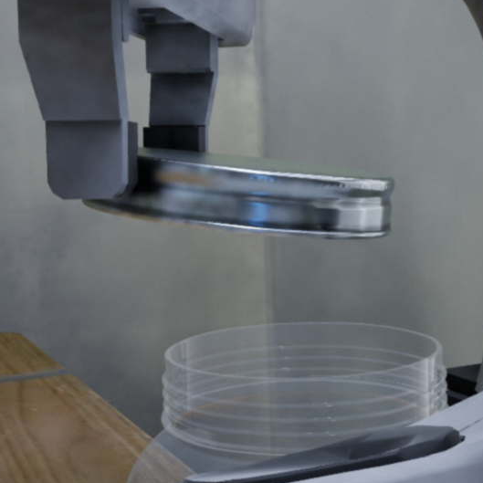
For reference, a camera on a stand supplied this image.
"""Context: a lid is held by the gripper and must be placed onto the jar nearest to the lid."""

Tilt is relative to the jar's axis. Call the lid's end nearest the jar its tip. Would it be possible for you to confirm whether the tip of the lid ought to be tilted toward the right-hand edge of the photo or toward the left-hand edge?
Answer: It ought to be tilted toward the right-hand edge.
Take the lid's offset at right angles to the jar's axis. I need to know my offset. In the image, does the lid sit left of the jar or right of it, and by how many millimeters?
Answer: Left of it, 16.7 mm
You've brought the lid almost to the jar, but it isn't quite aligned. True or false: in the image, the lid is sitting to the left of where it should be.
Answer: True
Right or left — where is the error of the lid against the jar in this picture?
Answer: Left
